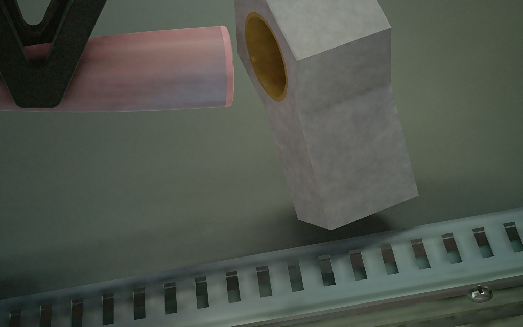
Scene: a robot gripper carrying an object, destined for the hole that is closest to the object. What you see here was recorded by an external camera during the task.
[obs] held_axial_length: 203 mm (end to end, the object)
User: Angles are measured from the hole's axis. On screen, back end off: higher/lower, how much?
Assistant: Higher, 18°
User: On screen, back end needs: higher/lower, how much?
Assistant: Lower, 18°
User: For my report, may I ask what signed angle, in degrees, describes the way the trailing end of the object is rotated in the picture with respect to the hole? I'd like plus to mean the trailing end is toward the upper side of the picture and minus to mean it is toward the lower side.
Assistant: +18°
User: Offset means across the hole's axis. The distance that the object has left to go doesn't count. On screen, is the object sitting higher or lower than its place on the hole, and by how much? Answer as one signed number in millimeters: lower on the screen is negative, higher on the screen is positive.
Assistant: +0.6 mm
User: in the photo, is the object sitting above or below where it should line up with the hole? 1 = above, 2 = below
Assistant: 1
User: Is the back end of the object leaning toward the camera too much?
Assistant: No
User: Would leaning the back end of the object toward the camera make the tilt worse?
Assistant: No
